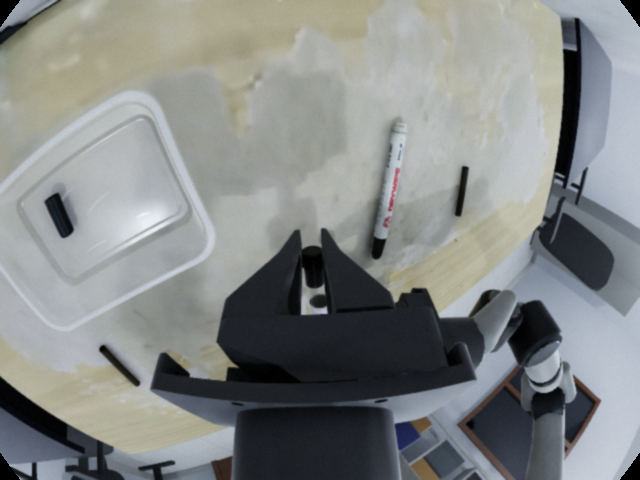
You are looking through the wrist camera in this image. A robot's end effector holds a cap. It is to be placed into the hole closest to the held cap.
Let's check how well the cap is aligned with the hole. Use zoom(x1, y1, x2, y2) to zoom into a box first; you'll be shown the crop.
zoom(250, 230, 350, 330)
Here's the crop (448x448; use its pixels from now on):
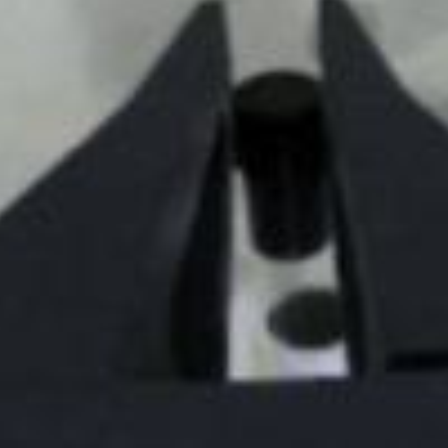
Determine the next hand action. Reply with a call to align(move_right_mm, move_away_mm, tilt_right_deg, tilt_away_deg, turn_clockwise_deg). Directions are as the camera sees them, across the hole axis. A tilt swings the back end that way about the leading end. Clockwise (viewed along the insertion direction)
align(2.1, 0.1, -1, -5, 0)
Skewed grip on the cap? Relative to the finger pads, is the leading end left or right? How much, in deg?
right, 1 degree
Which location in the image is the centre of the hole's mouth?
x=313, y=316
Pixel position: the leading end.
x=291, y=238
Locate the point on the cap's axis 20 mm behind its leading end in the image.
x=279, y=117
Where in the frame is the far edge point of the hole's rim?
x=310, y=288
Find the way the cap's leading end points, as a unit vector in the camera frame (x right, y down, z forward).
[0.07, 0.88, 0.46]
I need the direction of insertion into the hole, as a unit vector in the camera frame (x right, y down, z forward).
[0.07, 0.84, 0.54]
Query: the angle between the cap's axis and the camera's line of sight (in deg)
53 degrees
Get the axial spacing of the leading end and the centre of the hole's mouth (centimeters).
1.64 cm
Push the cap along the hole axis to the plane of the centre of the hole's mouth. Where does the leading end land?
x=299, y=318
